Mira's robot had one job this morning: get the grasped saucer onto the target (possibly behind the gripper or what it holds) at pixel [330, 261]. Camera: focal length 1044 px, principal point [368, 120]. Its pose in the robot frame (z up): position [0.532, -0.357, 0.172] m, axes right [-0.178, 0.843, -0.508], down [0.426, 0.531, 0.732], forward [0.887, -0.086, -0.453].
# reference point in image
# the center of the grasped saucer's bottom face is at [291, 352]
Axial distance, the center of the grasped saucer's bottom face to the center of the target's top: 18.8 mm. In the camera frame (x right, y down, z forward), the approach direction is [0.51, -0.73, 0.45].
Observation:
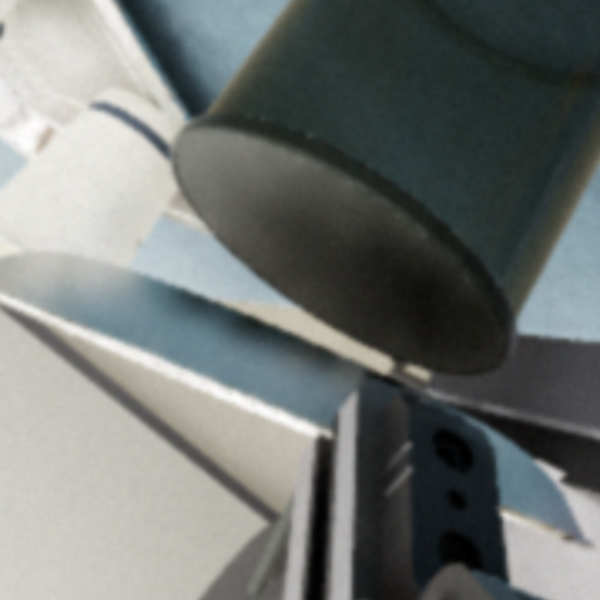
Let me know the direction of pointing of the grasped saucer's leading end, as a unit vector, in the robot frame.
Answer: [-0.18, -0.17, -0.97]

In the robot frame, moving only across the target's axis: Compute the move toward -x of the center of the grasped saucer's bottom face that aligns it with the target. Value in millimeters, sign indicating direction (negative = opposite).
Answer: 8.8

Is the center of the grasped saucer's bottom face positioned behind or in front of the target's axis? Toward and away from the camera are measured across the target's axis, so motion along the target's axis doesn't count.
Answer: Behind

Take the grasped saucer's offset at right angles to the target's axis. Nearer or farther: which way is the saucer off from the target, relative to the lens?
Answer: Farther

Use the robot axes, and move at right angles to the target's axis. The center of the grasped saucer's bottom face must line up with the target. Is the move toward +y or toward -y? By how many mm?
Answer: 3.4 mm -y

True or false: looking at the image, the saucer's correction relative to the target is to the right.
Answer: False

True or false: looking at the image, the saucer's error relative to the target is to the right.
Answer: True

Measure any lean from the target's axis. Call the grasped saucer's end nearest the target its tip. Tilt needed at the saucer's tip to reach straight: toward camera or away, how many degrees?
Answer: Away, 10°

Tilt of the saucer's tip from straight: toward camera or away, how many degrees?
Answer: Toward, 10°

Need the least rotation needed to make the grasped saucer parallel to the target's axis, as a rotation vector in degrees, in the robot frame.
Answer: [10, -11, 0]

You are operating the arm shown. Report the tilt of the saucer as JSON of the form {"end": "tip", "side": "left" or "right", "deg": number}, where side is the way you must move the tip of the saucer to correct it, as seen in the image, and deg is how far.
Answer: {"end": "tip", "side": "right", "deg": 10}

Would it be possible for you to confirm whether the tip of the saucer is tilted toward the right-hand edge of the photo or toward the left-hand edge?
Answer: It is tilted toward the left-hand edge.

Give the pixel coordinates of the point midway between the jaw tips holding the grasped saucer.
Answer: [391, 473]

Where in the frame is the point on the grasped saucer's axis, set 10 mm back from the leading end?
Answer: [272, 397]

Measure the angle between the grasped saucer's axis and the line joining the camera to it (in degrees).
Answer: 86

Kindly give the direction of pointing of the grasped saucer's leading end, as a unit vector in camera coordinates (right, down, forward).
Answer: [0.38, -0.88, 0.29]

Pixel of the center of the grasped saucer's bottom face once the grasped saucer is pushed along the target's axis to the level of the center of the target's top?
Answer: [337, 282]

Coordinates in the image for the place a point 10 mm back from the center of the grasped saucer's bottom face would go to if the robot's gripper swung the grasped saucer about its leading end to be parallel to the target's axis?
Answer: [265, 392]
